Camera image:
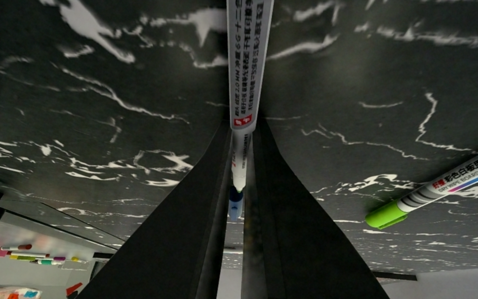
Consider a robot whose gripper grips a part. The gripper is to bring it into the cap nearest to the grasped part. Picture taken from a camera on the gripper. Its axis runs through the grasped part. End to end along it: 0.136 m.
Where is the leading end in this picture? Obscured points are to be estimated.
(239, 191)
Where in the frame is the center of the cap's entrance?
(235, 194)
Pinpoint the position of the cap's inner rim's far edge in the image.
(235, 188)
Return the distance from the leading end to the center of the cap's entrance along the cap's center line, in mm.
1.3 mm
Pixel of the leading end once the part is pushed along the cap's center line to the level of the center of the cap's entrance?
(239, 192)
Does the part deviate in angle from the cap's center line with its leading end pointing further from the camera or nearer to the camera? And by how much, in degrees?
Further, 1.5°
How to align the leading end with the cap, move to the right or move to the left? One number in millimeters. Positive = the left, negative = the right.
2.4
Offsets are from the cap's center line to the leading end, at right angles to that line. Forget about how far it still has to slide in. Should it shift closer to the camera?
Yes
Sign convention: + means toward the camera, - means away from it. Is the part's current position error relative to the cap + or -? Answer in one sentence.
The error is -.
